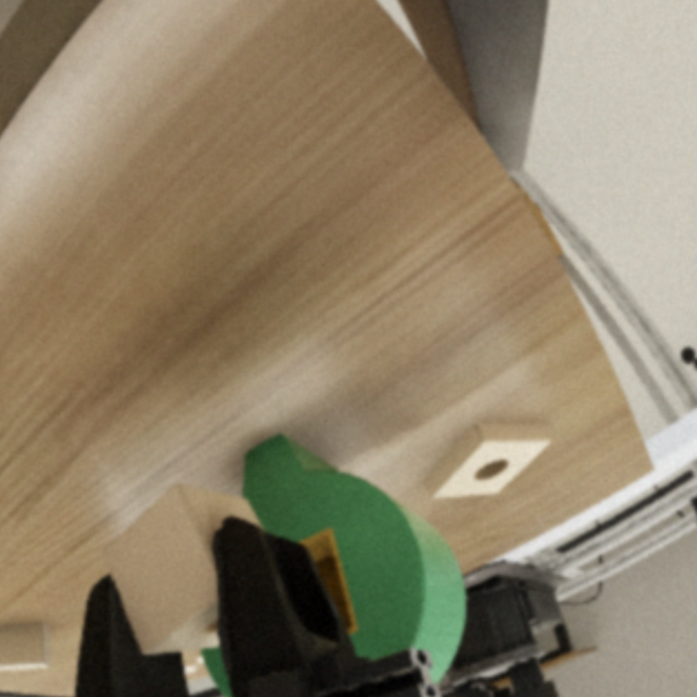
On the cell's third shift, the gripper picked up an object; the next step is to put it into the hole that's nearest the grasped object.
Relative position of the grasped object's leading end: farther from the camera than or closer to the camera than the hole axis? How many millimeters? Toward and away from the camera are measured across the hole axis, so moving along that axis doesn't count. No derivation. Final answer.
Farther, 2 mm
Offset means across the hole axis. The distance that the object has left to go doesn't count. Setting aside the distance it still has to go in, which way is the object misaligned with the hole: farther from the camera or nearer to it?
Farther
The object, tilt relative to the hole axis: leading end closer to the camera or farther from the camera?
Farther
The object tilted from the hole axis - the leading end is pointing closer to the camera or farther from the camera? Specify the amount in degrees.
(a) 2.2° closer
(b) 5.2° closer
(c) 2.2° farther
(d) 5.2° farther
d
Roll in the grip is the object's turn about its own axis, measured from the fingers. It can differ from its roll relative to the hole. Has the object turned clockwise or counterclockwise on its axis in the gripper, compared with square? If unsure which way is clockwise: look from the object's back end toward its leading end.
Counterclockwise
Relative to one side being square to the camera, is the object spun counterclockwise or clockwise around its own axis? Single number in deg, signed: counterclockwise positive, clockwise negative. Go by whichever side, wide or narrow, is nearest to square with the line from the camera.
33.8
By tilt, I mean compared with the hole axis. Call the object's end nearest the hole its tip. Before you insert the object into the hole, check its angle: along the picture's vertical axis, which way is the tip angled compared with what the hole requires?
Up
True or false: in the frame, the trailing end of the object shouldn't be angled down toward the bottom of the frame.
True
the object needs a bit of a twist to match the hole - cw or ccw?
cw
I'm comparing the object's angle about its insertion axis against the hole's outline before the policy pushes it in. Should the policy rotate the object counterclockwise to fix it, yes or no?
No.
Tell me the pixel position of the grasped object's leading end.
(232, 574)
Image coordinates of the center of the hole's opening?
(295, 597)
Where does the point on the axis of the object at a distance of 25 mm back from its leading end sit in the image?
(170, 571)
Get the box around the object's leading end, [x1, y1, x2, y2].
[174, 498, 299, 647]
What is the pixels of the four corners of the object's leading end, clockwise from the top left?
(174, 559), (248, 498), (299, 590), (216, 647)
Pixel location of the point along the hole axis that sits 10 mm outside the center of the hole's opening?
(277, 592)
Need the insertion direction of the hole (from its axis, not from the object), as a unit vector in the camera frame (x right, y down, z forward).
[0.61, 0.40, 0.69]
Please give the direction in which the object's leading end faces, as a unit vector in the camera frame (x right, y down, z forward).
[0.57, 0.26, 0.78]
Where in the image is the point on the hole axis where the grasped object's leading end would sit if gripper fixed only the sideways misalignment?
(236, 582)
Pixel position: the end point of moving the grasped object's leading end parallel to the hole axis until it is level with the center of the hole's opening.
(291, 590)
